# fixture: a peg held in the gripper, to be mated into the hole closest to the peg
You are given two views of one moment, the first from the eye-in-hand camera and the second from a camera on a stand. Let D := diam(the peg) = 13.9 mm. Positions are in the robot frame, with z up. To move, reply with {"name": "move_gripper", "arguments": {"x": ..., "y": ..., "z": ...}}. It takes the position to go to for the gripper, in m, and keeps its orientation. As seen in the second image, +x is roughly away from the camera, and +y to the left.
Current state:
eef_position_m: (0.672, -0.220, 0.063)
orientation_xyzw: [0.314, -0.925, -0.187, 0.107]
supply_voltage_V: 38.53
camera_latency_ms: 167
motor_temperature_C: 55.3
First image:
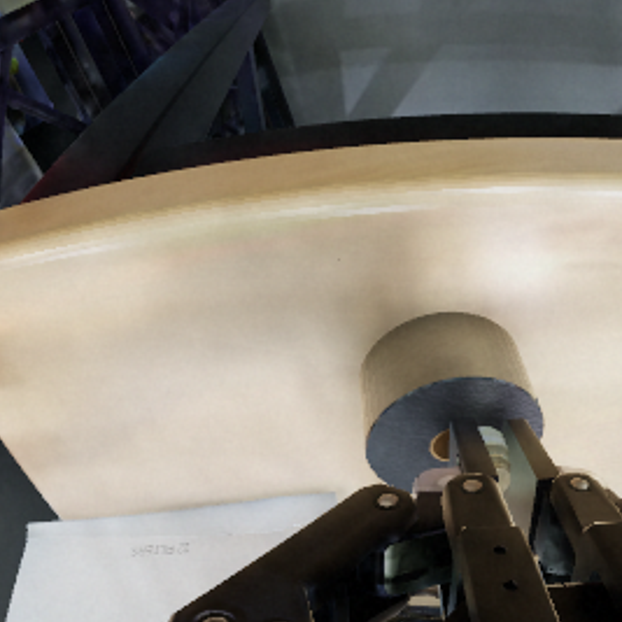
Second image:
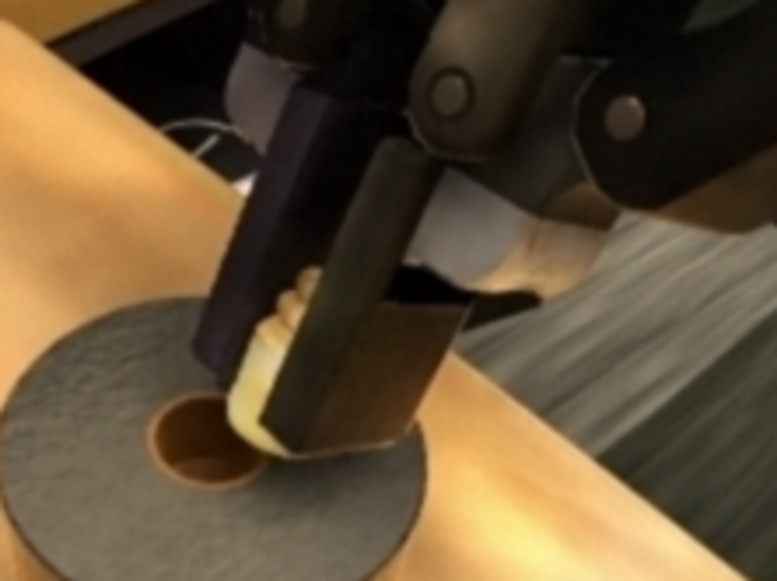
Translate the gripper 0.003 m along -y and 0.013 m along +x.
{"name": "move_gripper", "arguments": {"x": 0.685, "y": -0.223, "z": 0.063}}
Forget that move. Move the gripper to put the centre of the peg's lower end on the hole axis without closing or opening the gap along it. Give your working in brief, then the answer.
Now at (0.672, -0.220, 0.063)
Move by (0.002, 0.008, 0.000)
x: 0.672 + 0.002 = 0.674
y: -0.220 + 0.008 = -0.212
z: 0.063 + 0.000 = 0.063
=> {"name": "move_gripper", "arguments": {"x": 0.674, "y": -0.212, "z": 0.063}}
